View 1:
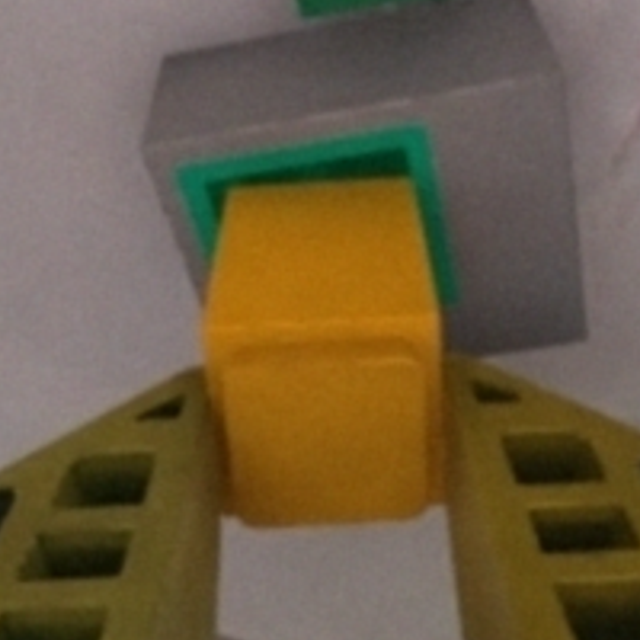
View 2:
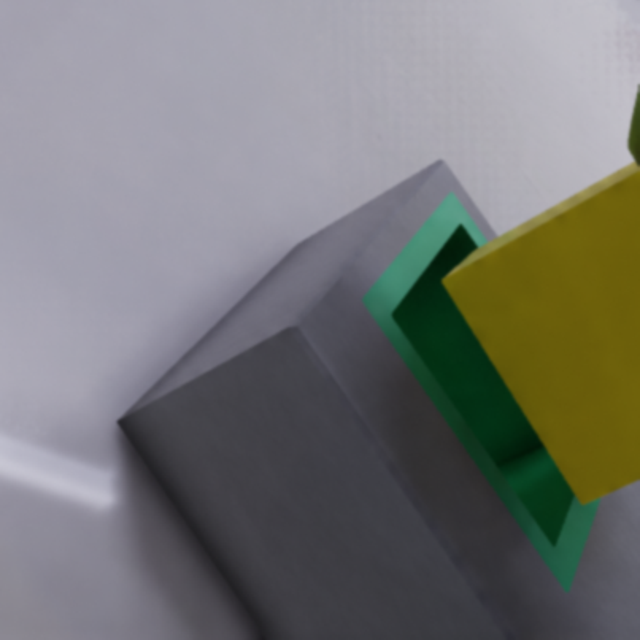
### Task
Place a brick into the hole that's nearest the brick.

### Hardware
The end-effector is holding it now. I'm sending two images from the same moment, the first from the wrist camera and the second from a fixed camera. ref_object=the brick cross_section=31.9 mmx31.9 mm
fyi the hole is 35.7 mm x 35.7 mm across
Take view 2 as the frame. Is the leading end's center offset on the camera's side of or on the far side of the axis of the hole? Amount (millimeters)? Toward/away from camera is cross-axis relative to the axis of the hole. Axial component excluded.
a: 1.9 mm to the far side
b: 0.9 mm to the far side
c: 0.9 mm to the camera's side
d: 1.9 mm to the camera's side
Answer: d

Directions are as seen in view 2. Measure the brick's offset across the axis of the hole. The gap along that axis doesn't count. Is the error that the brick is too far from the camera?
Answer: No

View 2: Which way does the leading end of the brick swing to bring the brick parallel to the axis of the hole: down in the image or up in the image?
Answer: up

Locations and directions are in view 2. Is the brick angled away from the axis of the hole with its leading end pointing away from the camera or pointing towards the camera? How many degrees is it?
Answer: towards, 12°

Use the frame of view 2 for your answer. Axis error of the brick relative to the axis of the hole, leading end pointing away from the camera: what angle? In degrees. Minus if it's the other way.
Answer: -12

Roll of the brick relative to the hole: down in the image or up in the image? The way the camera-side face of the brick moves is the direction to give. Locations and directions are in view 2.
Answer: up

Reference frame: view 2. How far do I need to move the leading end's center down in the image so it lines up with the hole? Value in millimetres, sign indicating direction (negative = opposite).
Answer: -0.4
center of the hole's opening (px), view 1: [323, 239]
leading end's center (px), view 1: [325, 262]
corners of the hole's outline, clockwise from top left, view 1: [202, 182], [405, 146], [434, 291], [251, 322]
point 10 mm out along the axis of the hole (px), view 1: [325, 281]
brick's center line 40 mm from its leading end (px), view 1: [327, 429]
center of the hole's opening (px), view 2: [503, 372]
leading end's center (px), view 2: [523, 366]
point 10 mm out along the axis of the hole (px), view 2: [568, 342]
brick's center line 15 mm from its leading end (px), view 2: [627, 313]
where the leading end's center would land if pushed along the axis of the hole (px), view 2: [500, 377]
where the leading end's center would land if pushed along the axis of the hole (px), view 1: [324, 247]

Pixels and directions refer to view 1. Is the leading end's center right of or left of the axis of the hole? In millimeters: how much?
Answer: right, 0.2 mm
